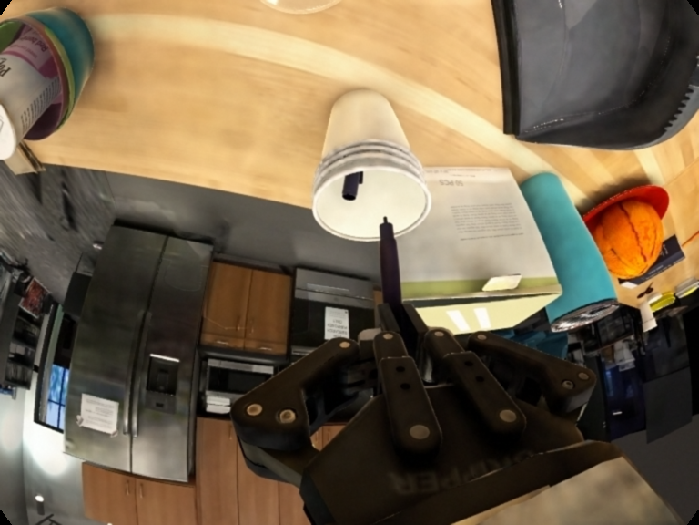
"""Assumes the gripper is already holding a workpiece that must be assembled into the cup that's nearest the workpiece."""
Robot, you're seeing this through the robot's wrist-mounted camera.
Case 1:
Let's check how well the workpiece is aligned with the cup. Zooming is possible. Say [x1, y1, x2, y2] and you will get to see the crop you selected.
[290, 90, 500, 300]
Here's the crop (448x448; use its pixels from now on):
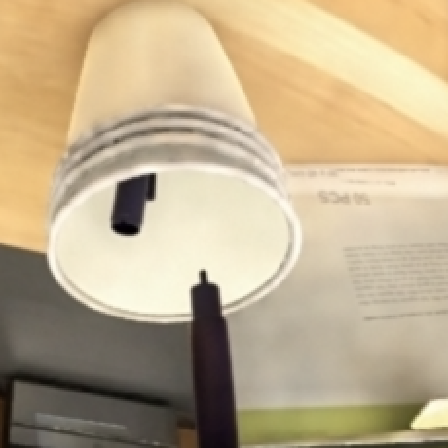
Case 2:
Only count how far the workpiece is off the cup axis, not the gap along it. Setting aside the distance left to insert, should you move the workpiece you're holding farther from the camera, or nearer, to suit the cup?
Nearer
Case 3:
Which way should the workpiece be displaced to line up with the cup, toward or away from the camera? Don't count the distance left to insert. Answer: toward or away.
toward
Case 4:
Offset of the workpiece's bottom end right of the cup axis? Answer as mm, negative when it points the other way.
8
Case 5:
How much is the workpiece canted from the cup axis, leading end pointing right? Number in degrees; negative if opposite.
1.0
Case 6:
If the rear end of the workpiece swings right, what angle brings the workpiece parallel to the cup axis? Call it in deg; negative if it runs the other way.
1.0
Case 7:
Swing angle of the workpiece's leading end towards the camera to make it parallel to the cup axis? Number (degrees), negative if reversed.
-3.8
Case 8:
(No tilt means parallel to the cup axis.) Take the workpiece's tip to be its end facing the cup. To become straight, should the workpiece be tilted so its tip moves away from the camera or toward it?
It should be tilted so its tip moves away from the camera.
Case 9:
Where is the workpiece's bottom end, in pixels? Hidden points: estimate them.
(202, 269)
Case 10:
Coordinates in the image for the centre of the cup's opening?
(175, 256)
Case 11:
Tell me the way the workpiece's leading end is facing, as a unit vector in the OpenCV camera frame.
[-0.02, -0.91, 0.41]
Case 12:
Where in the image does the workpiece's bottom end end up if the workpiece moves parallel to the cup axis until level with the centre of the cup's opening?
(201, 261)
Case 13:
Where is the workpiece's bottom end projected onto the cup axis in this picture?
(175, 265)
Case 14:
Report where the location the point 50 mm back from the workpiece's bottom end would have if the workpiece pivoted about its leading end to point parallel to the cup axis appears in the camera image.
(219, 418)
